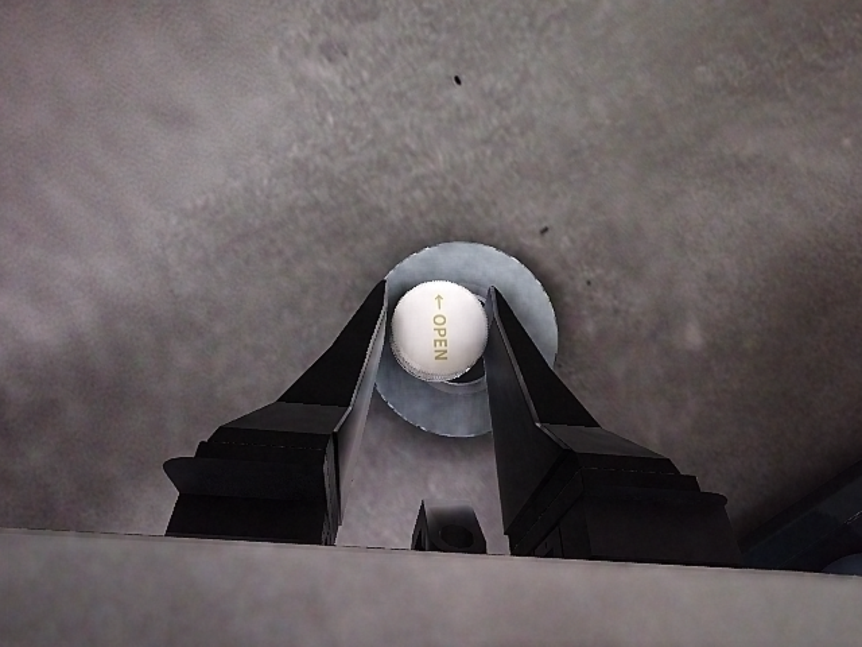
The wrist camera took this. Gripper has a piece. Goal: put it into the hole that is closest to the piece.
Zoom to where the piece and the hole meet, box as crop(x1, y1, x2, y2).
crop(300, 220, 520, 440)
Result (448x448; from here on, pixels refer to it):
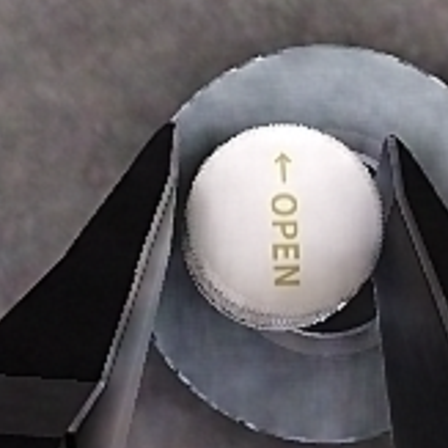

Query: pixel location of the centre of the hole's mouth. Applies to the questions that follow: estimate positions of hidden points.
(327, 241)

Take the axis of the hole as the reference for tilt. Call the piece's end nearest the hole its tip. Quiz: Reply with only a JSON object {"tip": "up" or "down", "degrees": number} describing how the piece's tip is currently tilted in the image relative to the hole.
{"tip": "down", "degrees": 10}

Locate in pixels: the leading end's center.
(275, 238)

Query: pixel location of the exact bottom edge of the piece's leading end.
(277, 331)

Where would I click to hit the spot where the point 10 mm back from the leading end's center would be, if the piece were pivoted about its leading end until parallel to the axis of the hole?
(277, 236)

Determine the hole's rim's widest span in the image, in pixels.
191

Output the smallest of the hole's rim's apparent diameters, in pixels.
188

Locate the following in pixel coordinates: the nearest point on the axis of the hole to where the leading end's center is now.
(330, 241)

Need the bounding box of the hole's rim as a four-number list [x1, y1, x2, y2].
[232, 147, 422, 337]

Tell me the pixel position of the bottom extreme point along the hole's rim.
(327, 337)

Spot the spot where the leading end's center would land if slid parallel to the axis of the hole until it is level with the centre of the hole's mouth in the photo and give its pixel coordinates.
(275, 239)

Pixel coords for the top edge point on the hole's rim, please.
(327, 147)

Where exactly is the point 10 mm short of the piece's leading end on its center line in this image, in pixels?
(283, 225)

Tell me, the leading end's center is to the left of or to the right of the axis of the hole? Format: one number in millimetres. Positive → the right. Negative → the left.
-9

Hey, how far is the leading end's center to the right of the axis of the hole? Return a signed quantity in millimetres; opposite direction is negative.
-9

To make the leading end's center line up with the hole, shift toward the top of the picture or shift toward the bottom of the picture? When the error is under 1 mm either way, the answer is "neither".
neither

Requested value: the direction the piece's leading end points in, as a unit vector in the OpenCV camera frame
[-0.10, 0.22, 0.97]
